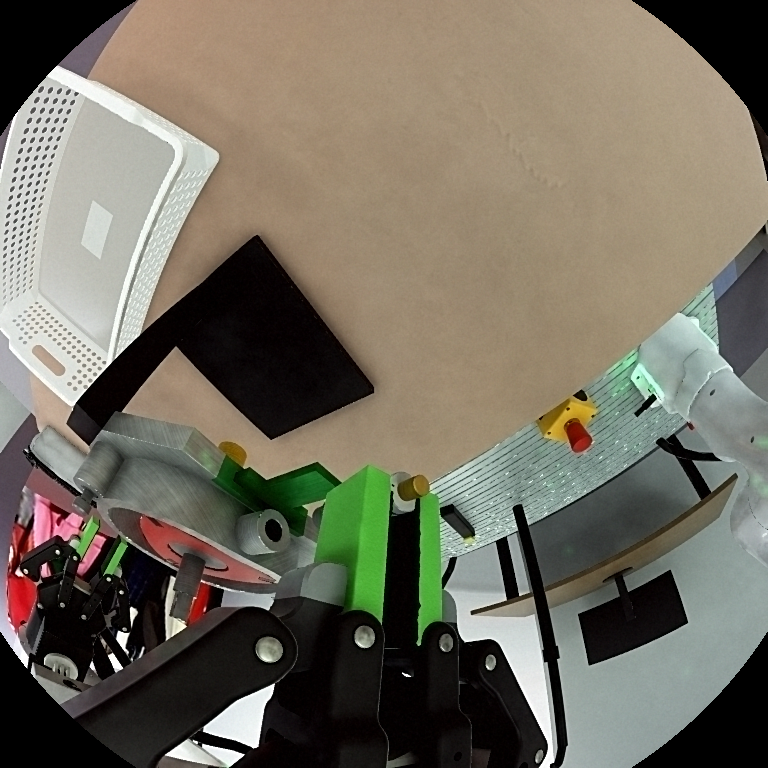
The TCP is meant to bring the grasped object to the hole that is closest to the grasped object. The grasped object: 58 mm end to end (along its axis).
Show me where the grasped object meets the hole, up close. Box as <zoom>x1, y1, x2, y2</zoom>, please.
<zoom>250, 470, 370, 590</zoom>
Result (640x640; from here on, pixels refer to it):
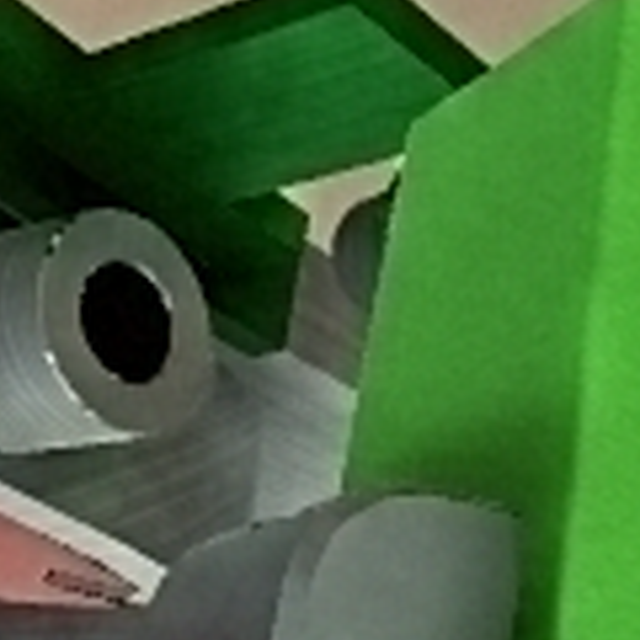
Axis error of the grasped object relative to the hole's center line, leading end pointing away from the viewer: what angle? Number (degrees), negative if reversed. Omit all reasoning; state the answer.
25
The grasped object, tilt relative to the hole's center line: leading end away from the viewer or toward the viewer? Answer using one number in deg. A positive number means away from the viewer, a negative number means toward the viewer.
25
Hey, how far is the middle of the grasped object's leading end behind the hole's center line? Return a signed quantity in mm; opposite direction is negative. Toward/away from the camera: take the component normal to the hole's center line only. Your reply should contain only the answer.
2.1
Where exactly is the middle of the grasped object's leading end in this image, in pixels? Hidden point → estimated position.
(388, 259)
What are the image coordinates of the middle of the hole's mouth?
(128, 321)
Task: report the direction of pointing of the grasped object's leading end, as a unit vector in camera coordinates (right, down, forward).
[-0.60, 0.47, 0.64]
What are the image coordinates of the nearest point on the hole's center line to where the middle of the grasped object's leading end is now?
(371, 261)
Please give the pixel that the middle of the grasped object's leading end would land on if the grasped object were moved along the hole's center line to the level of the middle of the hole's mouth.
(146, 319)
